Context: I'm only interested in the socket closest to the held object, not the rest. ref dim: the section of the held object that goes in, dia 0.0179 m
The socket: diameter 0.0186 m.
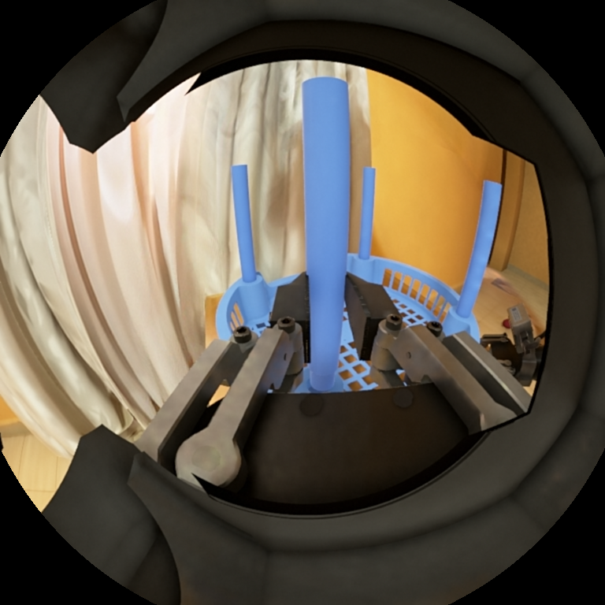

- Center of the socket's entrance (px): x=318, y=384
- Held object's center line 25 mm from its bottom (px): x=323, y=359
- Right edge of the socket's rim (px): x=330, y=385
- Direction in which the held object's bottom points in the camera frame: [0.03, 0.86, 0.51]
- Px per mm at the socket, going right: 1.3
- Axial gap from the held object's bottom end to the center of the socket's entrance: 0.005 m
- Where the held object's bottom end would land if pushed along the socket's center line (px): x=321, y=386
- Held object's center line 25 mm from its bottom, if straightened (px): x=323, y=359
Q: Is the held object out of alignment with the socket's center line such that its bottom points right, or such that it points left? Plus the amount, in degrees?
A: 0.6° right
